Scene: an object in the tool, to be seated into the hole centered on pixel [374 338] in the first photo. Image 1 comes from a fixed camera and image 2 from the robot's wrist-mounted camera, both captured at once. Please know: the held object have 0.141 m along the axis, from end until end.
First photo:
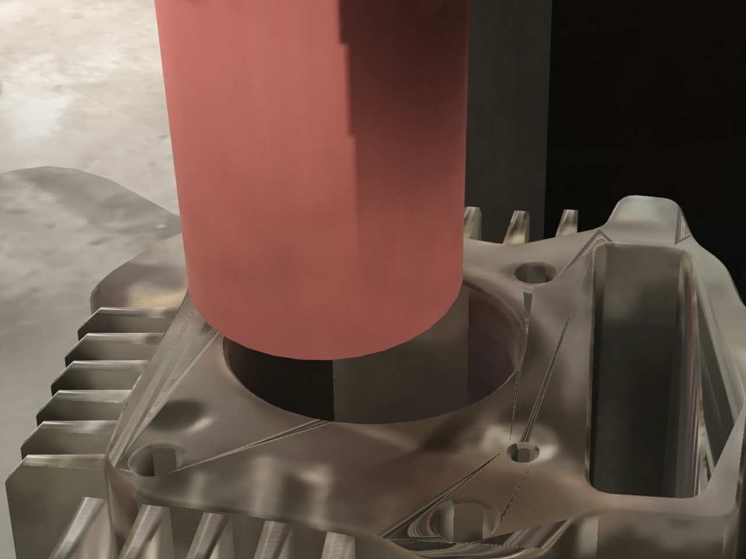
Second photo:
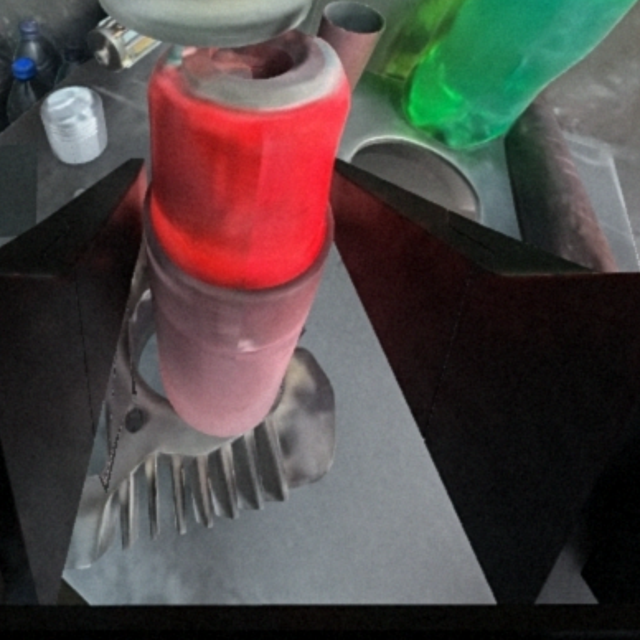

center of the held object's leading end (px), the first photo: (325, 271)
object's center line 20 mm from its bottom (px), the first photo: (320, 172)
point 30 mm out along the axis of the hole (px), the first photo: (371, 171)
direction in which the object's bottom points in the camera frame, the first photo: [0.02, 0.79, 0.61]
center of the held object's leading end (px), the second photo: (219, 360)
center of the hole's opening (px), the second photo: (187, 331)
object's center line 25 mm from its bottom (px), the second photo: (222, 332)
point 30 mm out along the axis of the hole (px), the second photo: (190, 306)
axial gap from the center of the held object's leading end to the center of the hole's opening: 4.5 mm
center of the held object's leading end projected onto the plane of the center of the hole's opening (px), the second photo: (218, 363)
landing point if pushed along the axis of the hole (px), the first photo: (326, 294)
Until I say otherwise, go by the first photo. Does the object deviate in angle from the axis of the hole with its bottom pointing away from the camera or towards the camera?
away
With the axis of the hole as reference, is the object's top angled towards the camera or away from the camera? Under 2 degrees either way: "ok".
towards
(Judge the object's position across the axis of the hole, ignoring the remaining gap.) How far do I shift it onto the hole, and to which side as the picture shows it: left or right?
7.7 mm to the right
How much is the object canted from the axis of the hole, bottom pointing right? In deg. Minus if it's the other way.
0
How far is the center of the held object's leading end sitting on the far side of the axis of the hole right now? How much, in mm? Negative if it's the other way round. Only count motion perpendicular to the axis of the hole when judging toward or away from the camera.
+14.8
